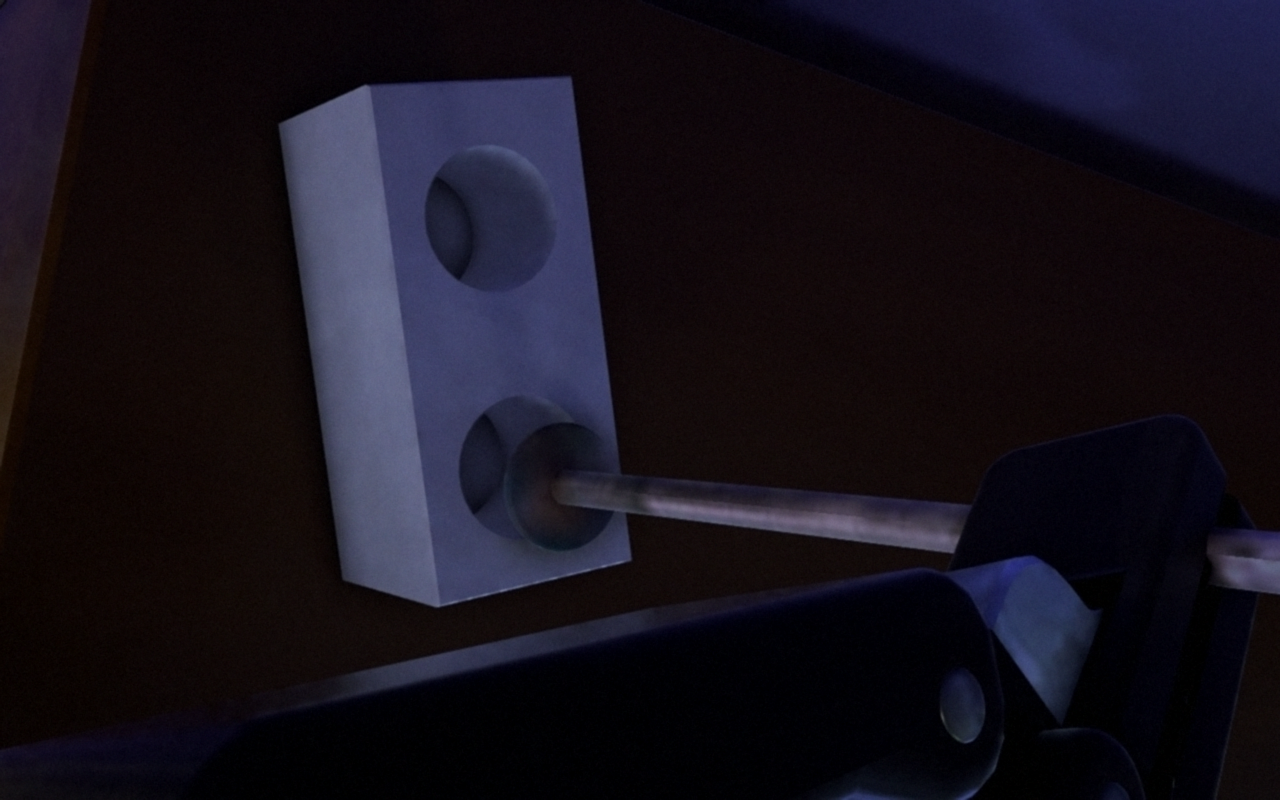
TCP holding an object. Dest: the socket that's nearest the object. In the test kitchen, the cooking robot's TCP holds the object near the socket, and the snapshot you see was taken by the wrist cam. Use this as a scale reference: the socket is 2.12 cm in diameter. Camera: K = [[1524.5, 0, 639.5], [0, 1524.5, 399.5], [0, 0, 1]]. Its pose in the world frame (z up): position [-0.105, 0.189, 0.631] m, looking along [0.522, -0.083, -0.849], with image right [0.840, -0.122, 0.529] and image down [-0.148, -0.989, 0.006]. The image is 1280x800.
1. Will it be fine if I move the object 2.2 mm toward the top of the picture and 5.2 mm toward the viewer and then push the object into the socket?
Yes. It's already straight, so go ahead.

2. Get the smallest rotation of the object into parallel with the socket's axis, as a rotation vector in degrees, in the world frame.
[0, -1, 0]

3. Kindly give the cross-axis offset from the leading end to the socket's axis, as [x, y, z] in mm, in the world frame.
[-4.4, 3.5, 0.0]

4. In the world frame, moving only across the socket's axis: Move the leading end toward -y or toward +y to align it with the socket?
+y

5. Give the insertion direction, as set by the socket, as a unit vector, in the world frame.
[0.00, 0.00, -1.00]
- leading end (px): (559, 486)
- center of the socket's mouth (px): (524, 467)
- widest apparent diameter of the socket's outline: 145 px
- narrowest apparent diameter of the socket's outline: 128 px
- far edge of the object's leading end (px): (613, 491)
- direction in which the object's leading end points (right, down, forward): [-0.55, -0.01, 0.84]
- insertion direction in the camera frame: [-0.53, -0.01, 0.85]
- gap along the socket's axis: 1.5 mm
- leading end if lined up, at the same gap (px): (529, 468)
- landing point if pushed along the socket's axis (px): (554, 485)
